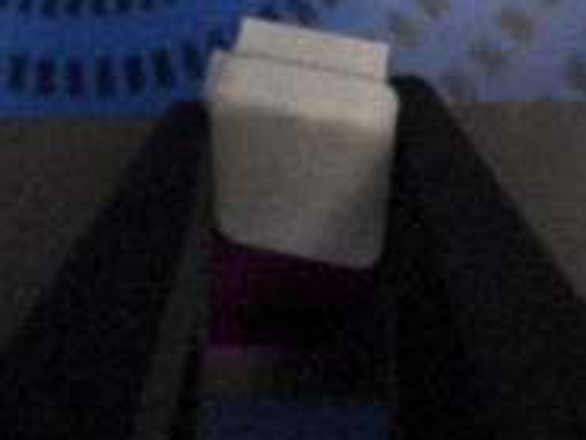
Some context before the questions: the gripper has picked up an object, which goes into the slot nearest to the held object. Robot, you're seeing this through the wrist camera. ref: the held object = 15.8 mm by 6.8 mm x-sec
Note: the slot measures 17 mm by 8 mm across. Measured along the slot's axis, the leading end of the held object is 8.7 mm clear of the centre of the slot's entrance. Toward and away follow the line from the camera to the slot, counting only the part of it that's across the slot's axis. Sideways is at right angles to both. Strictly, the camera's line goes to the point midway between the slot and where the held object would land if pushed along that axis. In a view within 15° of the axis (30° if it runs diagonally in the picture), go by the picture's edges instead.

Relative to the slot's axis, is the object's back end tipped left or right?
right
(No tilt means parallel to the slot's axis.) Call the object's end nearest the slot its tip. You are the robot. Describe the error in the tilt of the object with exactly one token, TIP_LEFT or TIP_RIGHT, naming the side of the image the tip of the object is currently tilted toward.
TIP_LEFT
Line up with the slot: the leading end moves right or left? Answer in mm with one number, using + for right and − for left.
-6.2
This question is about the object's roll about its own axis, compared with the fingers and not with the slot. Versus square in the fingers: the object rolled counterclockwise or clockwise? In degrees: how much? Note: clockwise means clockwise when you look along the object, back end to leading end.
clockwise, 10°
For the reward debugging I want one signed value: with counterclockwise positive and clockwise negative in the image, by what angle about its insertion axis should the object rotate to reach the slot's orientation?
8°
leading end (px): (302, 218)
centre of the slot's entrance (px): (255, 294)
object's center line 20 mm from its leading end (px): (306, 93)
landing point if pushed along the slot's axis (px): (319, 260)
